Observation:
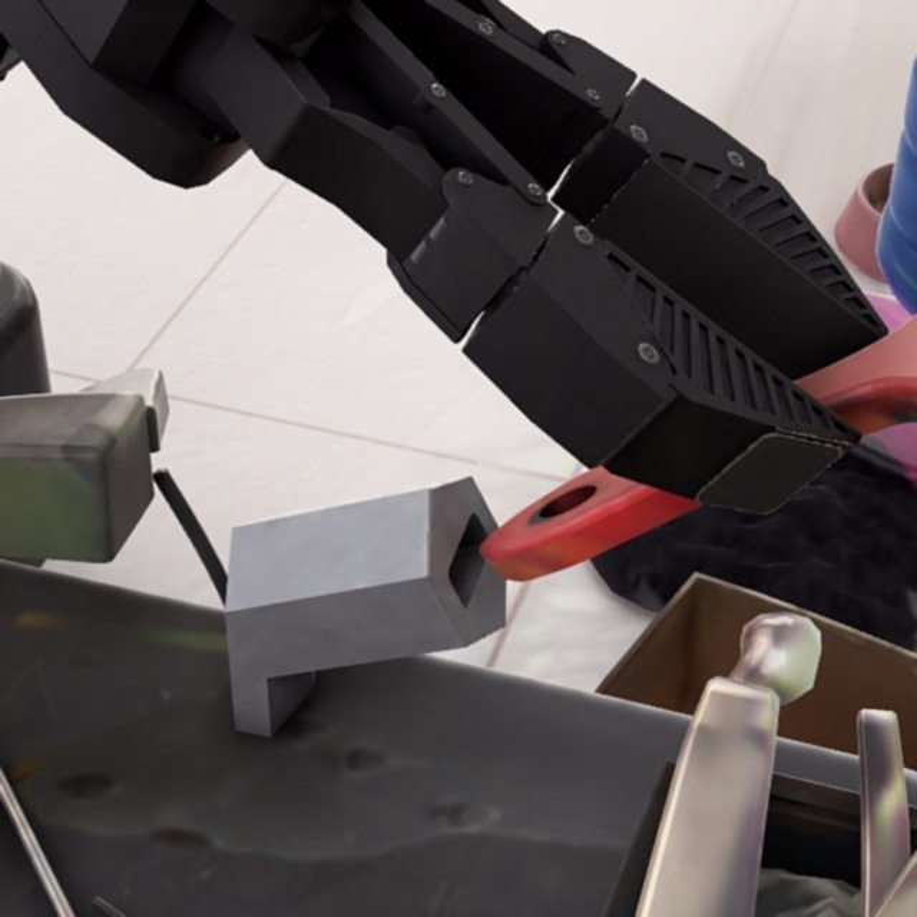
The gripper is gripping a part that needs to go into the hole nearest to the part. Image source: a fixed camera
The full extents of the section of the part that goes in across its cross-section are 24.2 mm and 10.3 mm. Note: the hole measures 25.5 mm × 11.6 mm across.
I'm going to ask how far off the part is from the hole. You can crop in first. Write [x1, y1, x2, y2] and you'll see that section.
[380, 370, 750, 740]
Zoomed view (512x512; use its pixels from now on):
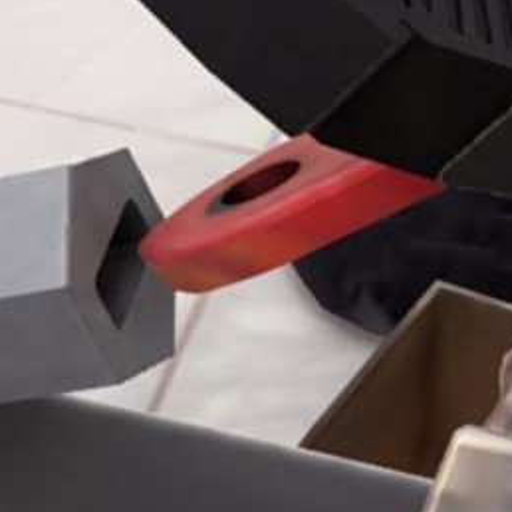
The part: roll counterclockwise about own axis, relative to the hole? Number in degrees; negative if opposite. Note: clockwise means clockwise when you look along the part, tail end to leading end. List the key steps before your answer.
Across its leading end, its midline runs from x=134, y=244 to x=169, y=283
Matched to the hole, that would run from x=134, y=245 to x=169, y=282
So it's rolled about 2° clockwise
Final answer: -2
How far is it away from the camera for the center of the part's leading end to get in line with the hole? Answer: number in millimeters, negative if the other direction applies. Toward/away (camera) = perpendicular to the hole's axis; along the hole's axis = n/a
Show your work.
Leading end at x=152, y=264, hole at x=124, y=262
Gap along the axis ≈ 5.8 mm
Pushed straight in, it lands at x=123, y=269
Its miss has a component of 3.0 px towards the camera
Scale that way ≈ 2.59 px/mm
Offset = 3.0 / 2.59 = 1.2 mm
Final answer: 1.2
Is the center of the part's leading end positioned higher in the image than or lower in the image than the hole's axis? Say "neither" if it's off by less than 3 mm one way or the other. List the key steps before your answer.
Leading end at x=152, y=264, hole at x=124, y=262
Gap along the axis ≈ 5.8 mm
Pushed straight in, it lands at x=123, y=269
Its miss has a component of 6.8 px down in the image
Scale that way ≈ 5.69 px/mm
Offset = 6.8 / 5.69 = 1.2 mm
Final answer: neither
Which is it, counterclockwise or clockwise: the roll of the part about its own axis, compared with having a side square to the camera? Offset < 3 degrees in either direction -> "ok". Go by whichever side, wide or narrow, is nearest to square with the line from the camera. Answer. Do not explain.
Counterclockwise
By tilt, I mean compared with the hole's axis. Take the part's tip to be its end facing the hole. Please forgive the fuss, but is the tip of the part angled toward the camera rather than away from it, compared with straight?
No
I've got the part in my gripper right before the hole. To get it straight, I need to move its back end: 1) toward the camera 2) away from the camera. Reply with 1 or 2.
2
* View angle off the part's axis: 52 degrees
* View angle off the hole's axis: 63 degrees
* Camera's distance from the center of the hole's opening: 44.4 cm
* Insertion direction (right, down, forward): [-0.87, 0.18, 0.45]
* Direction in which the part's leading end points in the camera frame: [-0.70, 0.37, 0.61]
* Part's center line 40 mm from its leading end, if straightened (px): x=362, y=226
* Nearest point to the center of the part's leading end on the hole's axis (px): x=153, y=256
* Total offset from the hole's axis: 1.7 mm
